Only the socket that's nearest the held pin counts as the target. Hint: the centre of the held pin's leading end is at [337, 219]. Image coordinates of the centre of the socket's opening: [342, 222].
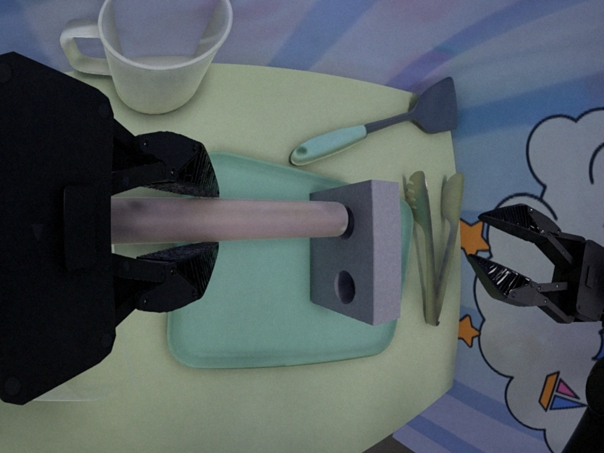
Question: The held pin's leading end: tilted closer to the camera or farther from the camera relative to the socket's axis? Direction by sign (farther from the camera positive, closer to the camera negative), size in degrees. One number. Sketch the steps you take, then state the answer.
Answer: If it were straight, the held pin would be seen about 54° from end-on
It's seen about 50° from end-on
Its rear end leans 54 - 50 = 4° closer to the camera, so its leading end points farther from the camera
Final answer: 4

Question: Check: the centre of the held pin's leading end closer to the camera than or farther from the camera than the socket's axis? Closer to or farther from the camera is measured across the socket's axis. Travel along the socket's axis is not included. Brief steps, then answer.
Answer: Leading end at [337, 219], socket at [342, 222]
Gap along the axis ≈ 13.7 mm
Pushed straight in, it lands at [350, 219]
Its miss has a component of 7.3 px closer to the camera
Scale that way ≈ 0.66 px/mm
Offset = 7.3 / 0.66 = 11.1 mm
Final answer: Closer

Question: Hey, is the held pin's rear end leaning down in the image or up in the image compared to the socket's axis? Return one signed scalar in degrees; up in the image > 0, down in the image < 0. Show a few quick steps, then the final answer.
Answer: Leading end at [337, 219]
50 mm back along its center line: [288, 219]
If it were straight, that would be at [286, 219]
The difference has a component of 0.5 px up in the image
At about 1.27 px/mm, that's 0.5 / 1.27 = 0.4 mm
Its rear end leans asin(0.4 / 50) = 0° that way
Final answer: 0
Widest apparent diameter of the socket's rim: 35 px
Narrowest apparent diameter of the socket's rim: 22 px
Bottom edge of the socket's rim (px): [343, 240]
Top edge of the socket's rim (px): [342, 204]
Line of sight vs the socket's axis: 53°
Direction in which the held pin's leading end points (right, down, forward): [0.84, -0.02, 0.54]
